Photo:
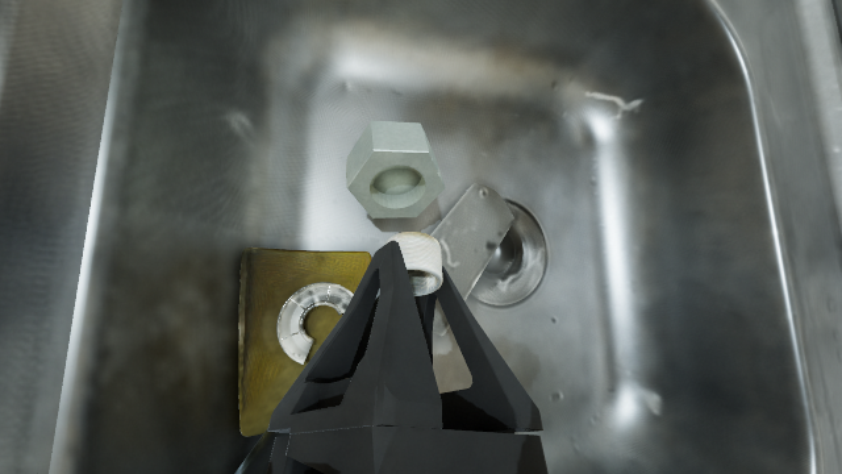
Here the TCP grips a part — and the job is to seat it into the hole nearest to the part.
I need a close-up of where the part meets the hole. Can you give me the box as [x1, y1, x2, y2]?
[330, 160, 540, 370]
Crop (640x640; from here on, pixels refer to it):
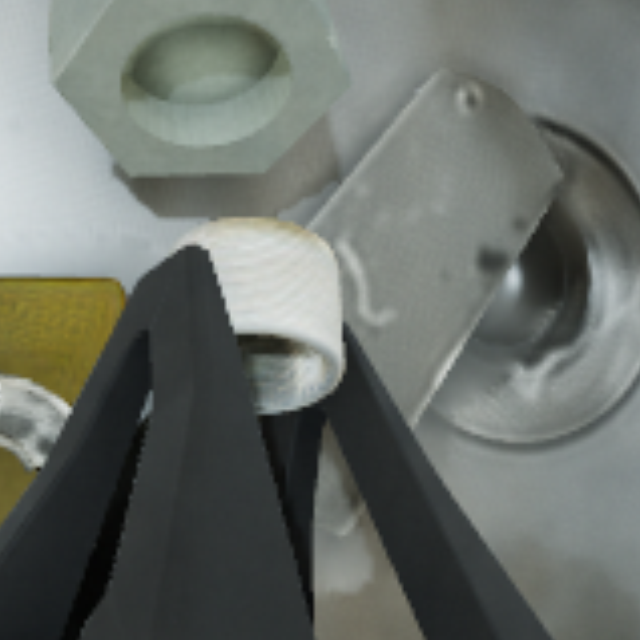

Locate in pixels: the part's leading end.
[251, 269]

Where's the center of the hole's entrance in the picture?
[207, 85]

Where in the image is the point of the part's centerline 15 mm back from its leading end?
[250, 346]

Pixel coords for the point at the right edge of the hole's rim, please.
[291, 72]

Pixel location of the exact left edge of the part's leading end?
[165, 272]

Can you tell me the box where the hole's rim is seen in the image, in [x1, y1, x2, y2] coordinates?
[120, 14, 291, 146]

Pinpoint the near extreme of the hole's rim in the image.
[195, 15]

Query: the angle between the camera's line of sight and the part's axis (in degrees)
55

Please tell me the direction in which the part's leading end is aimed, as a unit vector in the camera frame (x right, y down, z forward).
[0.00, -0.79, 0.61]

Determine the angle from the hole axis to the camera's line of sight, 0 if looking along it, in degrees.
41

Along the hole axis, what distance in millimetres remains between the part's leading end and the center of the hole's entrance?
37.5 mm

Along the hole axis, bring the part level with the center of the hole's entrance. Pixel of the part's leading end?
[225, 117]

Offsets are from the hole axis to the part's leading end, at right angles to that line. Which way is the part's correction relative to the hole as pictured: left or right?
Left

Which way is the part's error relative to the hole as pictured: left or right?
Right

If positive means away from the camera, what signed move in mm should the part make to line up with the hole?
-8.9 mm
